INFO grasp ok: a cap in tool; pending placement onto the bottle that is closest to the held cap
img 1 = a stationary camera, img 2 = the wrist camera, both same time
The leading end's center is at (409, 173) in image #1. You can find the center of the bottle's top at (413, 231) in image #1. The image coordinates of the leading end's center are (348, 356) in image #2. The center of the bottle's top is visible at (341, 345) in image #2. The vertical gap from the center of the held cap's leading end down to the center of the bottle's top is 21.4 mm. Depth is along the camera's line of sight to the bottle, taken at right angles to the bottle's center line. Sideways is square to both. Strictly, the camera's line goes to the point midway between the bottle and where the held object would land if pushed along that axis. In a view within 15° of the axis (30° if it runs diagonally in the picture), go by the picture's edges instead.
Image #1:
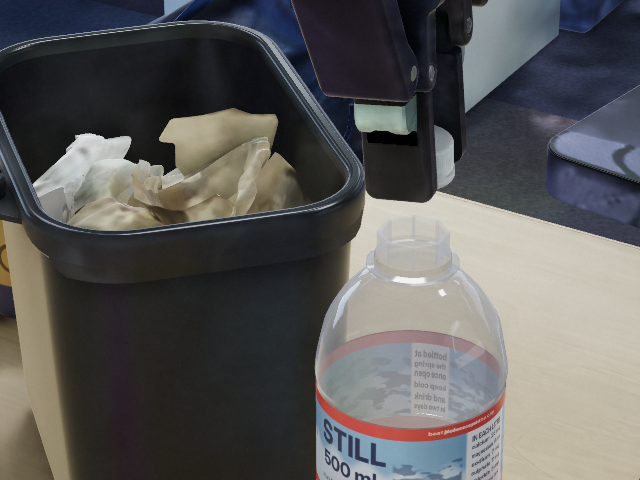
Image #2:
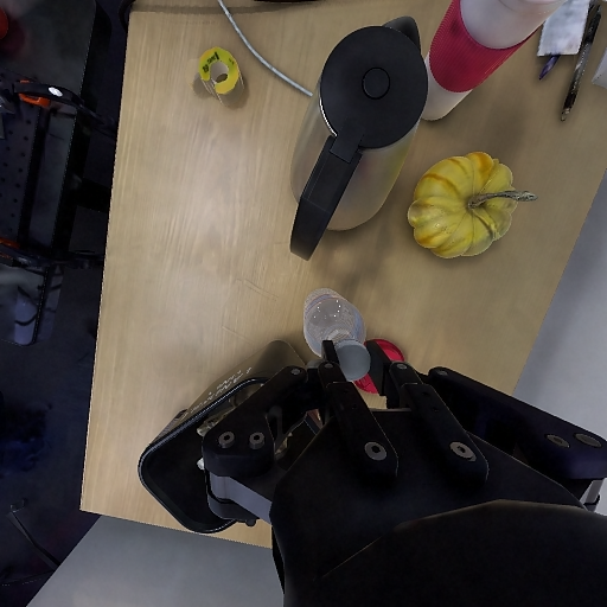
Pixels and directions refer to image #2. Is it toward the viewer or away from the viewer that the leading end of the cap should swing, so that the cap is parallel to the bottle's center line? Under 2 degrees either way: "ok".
ok
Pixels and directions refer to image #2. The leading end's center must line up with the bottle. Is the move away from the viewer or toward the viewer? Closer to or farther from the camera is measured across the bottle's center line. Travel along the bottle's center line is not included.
toward
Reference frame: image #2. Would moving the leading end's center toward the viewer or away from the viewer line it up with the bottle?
toward
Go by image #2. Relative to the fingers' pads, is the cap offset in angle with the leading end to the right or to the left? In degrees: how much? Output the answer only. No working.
0 degrees
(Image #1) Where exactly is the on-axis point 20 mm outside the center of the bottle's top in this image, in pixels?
(414, 175)
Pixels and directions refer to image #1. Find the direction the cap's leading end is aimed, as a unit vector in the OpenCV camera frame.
[-0.01, 0.88, 0.47]
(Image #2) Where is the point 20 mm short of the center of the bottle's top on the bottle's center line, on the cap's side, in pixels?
(346, 354)
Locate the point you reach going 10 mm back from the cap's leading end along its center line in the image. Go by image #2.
(350, 361)
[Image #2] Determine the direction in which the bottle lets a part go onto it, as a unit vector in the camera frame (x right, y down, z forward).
[0.01, -0.16, 0.99]
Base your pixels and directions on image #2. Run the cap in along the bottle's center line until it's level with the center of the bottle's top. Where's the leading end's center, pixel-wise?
(343, 346)
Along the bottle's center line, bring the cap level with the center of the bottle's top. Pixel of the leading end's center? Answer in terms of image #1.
(408, 232)
